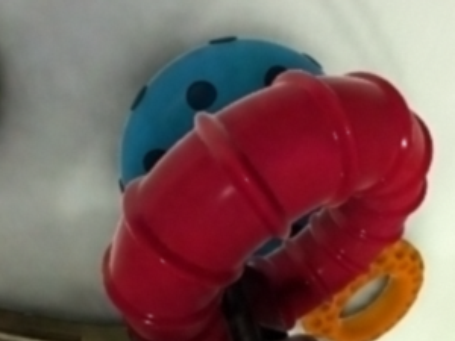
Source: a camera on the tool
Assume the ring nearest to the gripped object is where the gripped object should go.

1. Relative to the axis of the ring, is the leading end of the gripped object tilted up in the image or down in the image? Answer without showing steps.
Up

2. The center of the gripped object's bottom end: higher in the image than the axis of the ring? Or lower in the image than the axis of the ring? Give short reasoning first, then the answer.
Leading end at x=258, y=201, ring at x=254, y=175
Gap along the axis ≈ 25.7 mm
Pushed straight on, it lands at x=234, y=167
Its miss has a component of 9.8 px up in the image
Scale that way ≈ 2.55 px/mm
Offset = 9.8 / 2.55 = 3.8 mm
Answer: Higher

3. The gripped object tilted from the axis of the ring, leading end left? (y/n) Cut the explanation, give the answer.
Yes

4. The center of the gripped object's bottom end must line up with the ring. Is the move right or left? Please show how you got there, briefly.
Leading end at x=258, y=201, ring at x=254, y=175
Gap along the axis ≈ 25.7 mm
Pushed straight on, it lands at x=234, y=167
Its miss has a component of 20.9 px left
Scale that way ≈ 2.67 px/mm
Offset = 20.9 / 2.67 = 7.8 mm
Answer: Right

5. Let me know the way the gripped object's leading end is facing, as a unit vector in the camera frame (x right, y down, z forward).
[-0.44, -0.61, 0.66]

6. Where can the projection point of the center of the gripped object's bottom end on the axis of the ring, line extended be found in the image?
x=281, y=209
